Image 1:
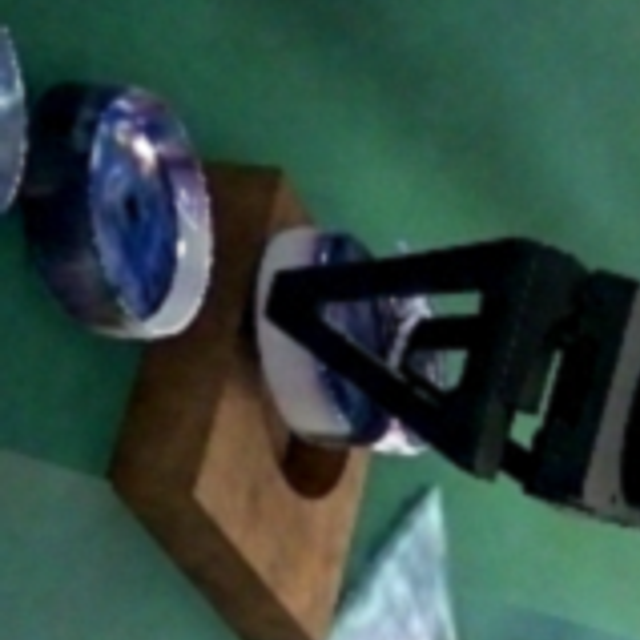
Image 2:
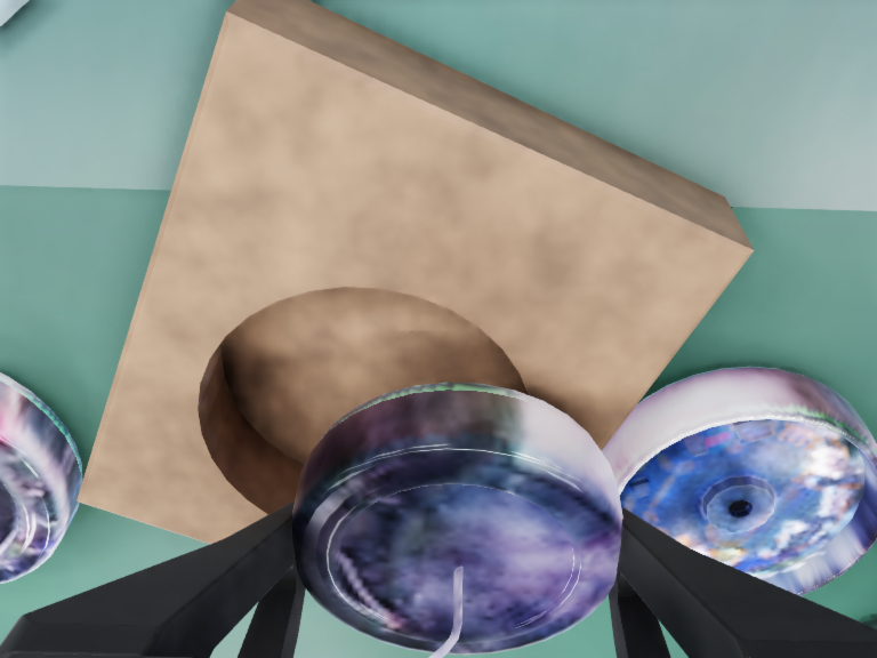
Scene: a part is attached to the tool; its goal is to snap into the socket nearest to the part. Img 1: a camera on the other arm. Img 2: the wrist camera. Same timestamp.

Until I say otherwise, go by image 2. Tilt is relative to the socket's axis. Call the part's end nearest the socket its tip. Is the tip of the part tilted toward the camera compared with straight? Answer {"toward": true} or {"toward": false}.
{"toward": true}

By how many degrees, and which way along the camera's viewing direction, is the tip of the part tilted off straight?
3° toward the camera

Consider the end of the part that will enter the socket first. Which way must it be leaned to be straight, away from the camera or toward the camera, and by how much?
Away from the camera, 3°

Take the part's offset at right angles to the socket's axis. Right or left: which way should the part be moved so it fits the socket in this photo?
left

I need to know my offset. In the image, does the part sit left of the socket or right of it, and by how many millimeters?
Right of it, 19.7 mm

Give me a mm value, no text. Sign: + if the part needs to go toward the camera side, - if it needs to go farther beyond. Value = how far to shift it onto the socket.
11.0

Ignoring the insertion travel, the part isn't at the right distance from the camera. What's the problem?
It's too far from the camera.

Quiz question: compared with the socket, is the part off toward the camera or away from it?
Away from it
